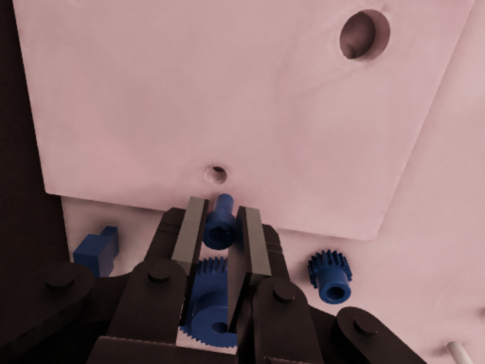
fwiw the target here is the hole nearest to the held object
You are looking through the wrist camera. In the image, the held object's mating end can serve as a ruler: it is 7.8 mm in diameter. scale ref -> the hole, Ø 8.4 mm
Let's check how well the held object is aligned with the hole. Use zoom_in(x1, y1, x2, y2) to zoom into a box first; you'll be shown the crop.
zoom_in(180, 140, 290, 250)
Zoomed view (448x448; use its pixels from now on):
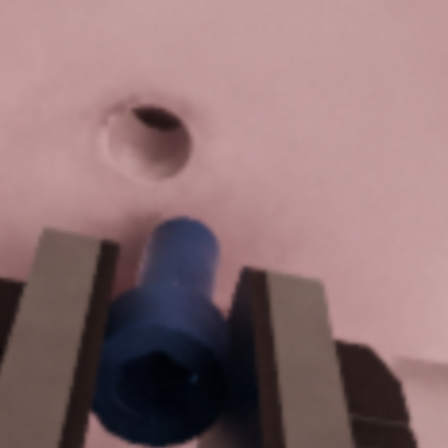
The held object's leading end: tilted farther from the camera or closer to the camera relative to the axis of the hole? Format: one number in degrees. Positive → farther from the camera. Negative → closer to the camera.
+5
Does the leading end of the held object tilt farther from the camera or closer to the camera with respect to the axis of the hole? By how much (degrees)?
5° farther
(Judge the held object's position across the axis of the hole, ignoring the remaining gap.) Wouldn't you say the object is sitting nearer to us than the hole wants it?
No
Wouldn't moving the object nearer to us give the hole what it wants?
Yes
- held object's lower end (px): [183, 249]
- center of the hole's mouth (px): [149, 145]
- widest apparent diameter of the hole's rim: 81 px
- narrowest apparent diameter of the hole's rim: 73 px
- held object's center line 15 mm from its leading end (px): [168, 320]
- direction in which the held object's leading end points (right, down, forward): [0.04, -0.38, 0.92]
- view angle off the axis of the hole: 27°
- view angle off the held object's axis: 26°
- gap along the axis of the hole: 3 mm
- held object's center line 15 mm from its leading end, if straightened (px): [165, 331]
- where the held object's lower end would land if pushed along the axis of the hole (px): [186, 233]
